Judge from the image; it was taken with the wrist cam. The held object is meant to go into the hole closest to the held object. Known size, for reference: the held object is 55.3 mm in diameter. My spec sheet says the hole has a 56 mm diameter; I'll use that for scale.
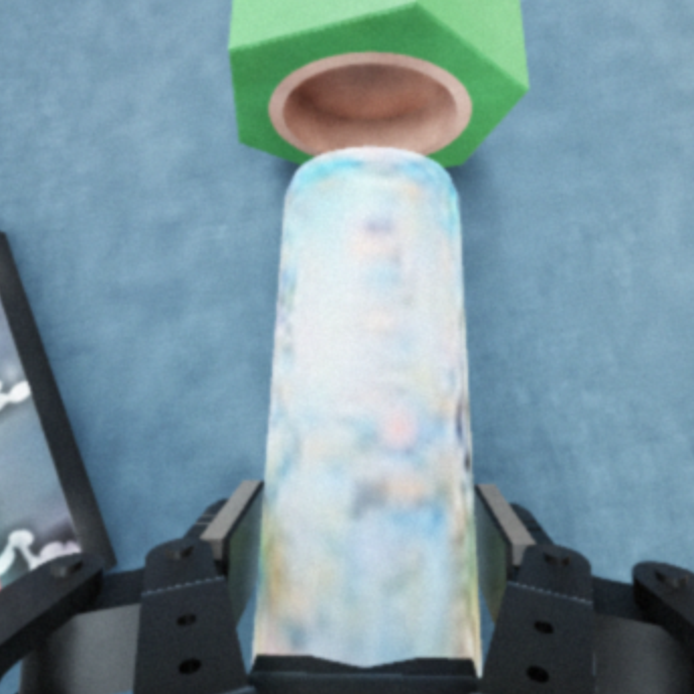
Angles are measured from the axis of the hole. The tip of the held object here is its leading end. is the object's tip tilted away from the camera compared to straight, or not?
yes

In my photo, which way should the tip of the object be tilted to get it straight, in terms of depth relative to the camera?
Toward the camera

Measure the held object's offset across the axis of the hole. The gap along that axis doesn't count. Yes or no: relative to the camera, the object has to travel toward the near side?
Yes

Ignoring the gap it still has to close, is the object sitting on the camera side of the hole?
No

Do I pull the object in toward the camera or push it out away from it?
Pull it in toward the camera, 6.0 mm.
